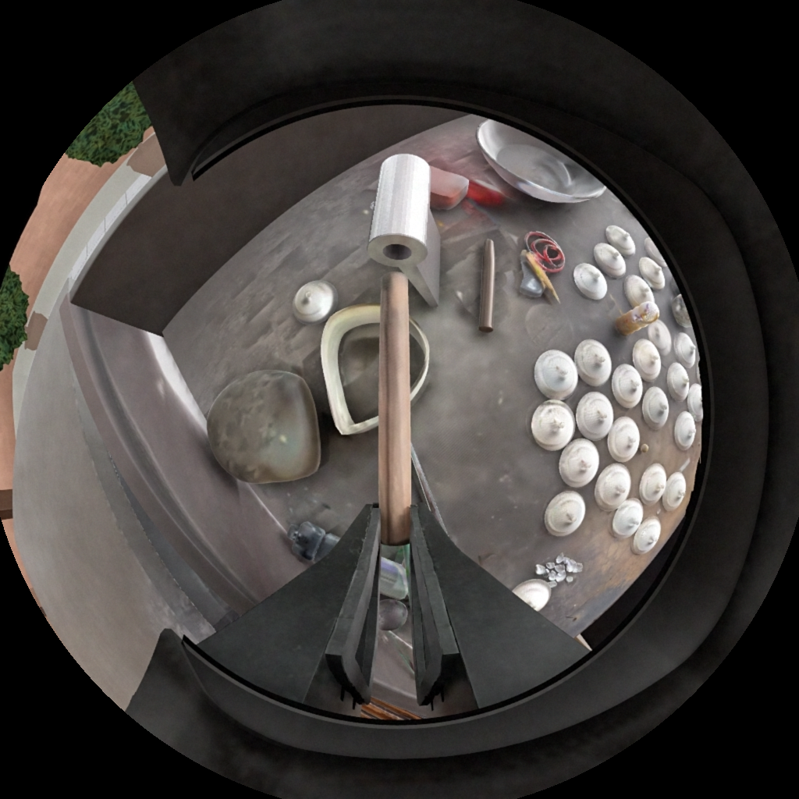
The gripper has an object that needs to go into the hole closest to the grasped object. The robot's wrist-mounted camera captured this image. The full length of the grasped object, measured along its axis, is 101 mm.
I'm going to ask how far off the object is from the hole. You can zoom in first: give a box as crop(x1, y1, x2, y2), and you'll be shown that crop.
crop(300, 190, 490, 380)
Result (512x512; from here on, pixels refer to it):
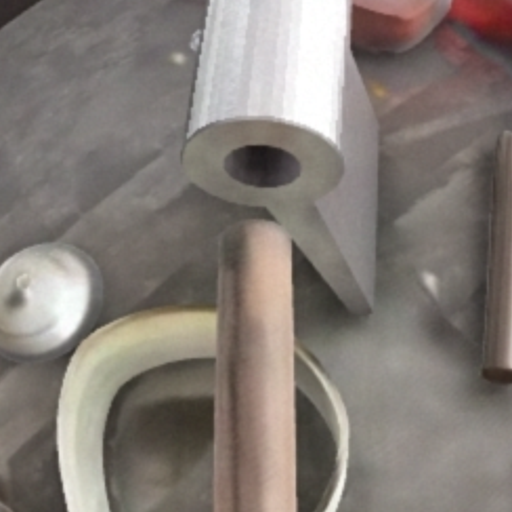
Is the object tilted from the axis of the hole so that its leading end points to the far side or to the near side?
far side
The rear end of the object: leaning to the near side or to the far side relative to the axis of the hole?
near side
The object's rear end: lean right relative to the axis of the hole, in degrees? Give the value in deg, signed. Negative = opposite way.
4
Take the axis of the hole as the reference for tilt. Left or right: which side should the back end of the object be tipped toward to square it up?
Left
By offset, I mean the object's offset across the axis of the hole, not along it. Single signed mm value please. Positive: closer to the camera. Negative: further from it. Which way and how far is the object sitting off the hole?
-6
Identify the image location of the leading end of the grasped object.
(254, 240)
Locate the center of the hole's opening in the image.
(262, 167)
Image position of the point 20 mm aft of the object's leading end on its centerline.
(254, 353)
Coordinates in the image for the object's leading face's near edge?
(256, 218)
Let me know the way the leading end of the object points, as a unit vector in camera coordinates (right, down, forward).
[-0.01, -0.98, 0.21]
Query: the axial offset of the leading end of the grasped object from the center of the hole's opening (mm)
10
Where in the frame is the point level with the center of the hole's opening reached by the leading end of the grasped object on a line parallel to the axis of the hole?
(259, 186)
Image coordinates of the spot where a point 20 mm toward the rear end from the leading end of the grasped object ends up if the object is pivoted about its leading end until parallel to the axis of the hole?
(243, 360)
